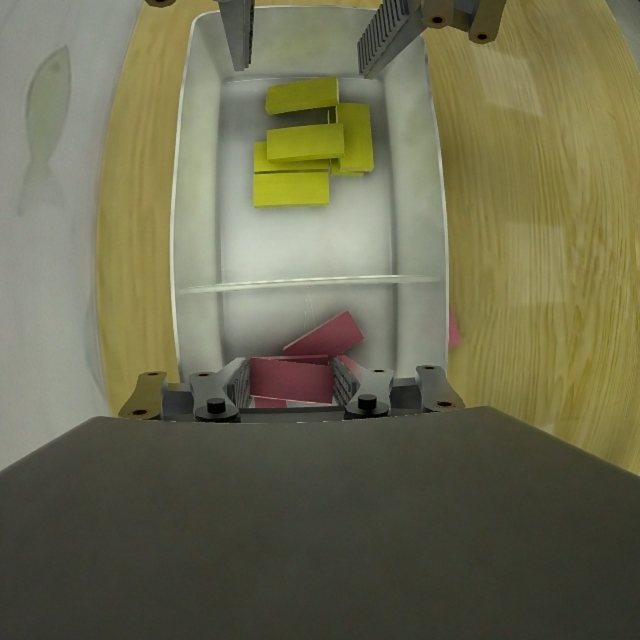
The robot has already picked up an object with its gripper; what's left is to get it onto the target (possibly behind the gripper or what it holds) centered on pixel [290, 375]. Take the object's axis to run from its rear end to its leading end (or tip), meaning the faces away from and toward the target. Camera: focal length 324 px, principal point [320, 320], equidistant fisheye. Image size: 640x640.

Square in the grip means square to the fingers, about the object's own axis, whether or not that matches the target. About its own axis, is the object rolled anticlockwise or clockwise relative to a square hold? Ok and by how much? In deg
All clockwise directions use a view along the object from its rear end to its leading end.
8° clockwise

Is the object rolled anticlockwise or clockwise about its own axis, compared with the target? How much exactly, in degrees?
9° clockwise

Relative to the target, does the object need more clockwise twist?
No.

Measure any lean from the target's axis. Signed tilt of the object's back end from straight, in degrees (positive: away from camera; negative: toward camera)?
-25°

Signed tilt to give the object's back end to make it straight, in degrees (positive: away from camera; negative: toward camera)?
+25°

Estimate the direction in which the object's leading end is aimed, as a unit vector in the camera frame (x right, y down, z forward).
[-0.08, 0.31, 0.95]

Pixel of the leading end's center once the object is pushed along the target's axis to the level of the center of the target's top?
[291, 375]

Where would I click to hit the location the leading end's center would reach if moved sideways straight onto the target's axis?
[289, 382]
